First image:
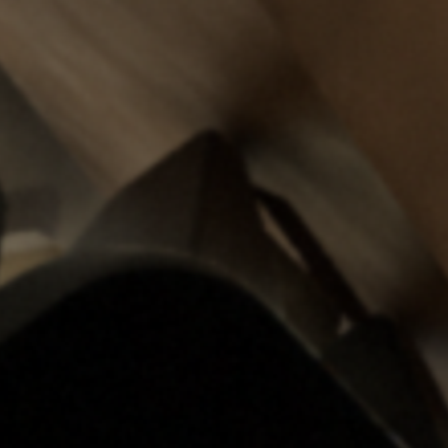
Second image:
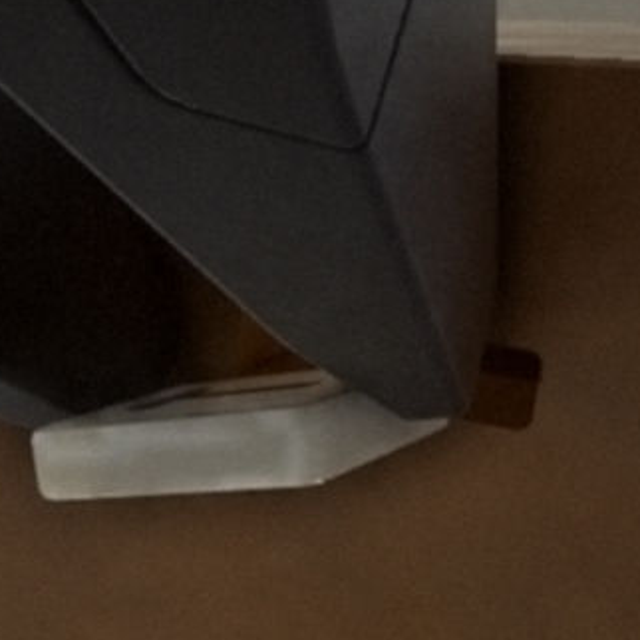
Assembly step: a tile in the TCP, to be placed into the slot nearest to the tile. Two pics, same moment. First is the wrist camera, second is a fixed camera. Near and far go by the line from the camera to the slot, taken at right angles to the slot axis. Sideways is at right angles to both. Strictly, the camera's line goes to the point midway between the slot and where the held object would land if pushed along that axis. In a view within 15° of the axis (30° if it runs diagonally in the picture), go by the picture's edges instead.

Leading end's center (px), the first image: (263, 236)
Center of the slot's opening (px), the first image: (320, 264)
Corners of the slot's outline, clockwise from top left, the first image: (243, 179), (288, 199), (394, 347), (349, 325)
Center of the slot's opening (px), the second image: (377, 363)
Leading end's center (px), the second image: (308, 403)
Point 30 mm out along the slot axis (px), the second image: (136, 488)
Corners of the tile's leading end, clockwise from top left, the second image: (177, 385), (448, 353), (457, 425), (187, 447)
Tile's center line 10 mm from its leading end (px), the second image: (236, 429)
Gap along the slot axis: 1 mm
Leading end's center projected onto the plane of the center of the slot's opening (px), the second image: (316, 399)
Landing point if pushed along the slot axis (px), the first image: (272, 223)
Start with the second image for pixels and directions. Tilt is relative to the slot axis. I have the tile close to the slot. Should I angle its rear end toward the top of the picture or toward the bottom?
Bottom
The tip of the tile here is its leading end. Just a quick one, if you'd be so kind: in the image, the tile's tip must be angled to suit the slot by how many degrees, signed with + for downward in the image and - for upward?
-4°
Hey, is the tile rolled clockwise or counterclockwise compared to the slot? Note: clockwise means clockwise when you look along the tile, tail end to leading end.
Counterclockwise
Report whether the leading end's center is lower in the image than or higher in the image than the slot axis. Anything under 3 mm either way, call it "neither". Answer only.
neither
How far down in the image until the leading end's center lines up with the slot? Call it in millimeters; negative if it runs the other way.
0
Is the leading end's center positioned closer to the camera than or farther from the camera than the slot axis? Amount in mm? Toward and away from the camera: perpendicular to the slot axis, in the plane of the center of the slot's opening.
5 mm farther
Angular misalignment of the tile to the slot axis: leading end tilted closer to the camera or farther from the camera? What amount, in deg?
2° farther
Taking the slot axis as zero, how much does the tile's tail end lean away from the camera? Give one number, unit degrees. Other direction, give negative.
-2
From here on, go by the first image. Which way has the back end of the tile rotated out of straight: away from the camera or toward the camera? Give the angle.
Toward the camera, 3°
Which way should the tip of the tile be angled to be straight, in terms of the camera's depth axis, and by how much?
Toward the camera, 3°
